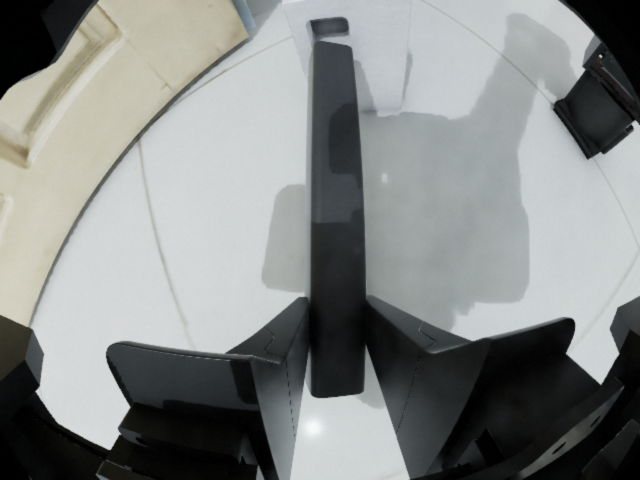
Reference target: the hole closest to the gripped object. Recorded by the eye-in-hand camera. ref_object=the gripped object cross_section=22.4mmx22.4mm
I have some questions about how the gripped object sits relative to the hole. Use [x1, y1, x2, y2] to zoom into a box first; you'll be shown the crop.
[260, 0, 440, 180]
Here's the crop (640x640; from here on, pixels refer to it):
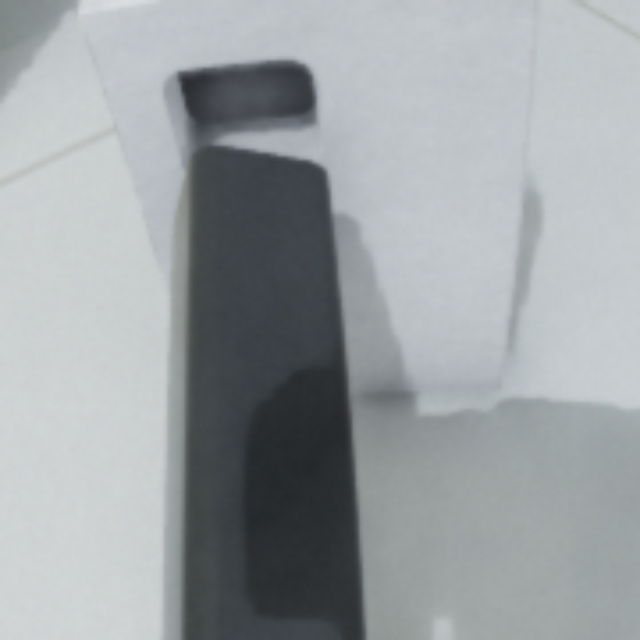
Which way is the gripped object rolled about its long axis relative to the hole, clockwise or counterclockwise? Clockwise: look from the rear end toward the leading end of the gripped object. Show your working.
Across its leading end, its midline runs from [180, 189] to [314, 210]
Matched to the hole, that would run from [180, 206] to [317, 193]
So it's rolled about 21° clockwise
Final answer: clockwise
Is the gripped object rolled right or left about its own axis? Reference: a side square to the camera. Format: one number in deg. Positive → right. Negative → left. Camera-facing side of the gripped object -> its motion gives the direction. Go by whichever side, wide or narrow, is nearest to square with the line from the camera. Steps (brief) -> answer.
Across its leading end, its midline runs from [180, 189] to [314, 210]
Square to the camera, that would run from [179, 201] to [317, 198]
So it's rolled about 15° right
Final answer: 15
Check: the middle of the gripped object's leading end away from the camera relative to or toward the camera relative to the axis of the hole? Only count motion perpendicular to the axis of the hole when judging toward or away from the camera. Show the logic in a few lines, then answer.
Leading end at [248, 199], hole at [244, 121]
Gap along the axis ≈ 15.3 mm
Pushed straight in, it lands at [248, 150]
Its miss has a component of 28.6 px away from the camera
Scale that way ≈ 4.45 px/mm
Offset = 28.6 / 4.45 = 6.4 mm
Final answer: away
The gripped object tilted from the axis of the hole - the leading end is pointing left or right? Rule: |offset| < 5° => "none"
none
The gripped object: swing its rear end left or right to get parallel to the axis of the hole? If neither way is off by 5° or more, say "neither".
neither
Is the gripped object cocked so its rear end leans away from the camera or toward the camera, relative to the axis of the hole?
away
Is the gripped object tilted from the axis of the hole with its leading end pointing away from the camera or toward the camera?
toward
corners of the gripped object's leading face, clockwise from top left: [193, 139], [334, 163], [296, 253], [169, 235]
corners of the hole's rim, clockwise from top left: [157, 74], [311, 57], [324, 169], [186, 182]
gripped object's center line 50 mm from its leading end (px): [255, 435]
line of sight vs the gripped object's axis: 41°
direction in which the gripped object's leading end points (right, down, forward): [0.00, -0.99, 0.15]
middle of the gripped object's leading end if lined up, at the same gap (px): [244, 169]
